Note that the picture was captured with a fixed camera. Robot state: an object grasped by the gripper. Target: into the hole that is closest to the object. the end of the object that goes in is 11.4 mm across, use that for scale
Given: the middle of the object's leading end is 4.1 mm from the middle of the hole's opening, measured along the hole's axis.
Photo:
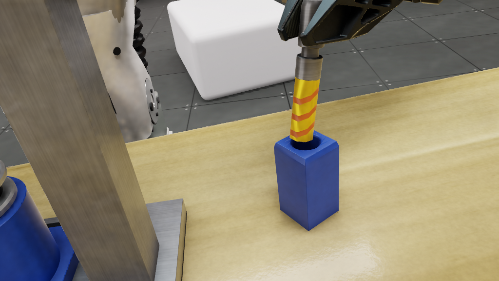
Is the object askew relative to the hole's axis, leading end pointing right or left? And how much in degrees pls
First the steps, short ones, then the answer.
Leading end at (301, 137)
50 mm back along its center line: (311, 36)
If it were straight, that would be at (295, 40)
The difference has a component of 16.6 px right
At about 2.28 px/mm, that's 16.6 / 2.28 = 7.3 mm
Its upper end leans asin(7.3 / 50) = 8° that way, so its leading end points left
Answer: 8° left
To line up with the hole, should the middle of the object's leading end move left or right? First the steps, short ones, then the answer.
Leading end at (301, 137), hole at (305, 141)
Gap along the axis ≈ 4.1 mm
Pushed straight in, it lands at (301, 144)
Its miss has a component of 4.5 px left
Scale that way ≈ 1.97 px/mm
Offset = 4.5 / 1.97 = 2.3 mm
Answer: Right
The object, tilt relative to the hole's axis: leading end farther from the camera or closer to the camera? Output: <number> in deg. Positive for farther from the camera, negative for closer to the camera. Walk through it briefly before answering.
If it were straight, the object would be seen about 58° from end-on
It's seen about 66° from end-on
Its upper end leans 66 - 58 = 8° farther from the camera, so its leading end points closer to the camera
Answer: -8
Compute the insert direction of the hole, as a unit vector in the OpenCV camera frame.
[0.12, 0.84, 0.53]
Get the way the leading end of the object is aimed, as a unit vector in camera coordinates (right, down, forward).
[-0.04, 0.90, 0.42]
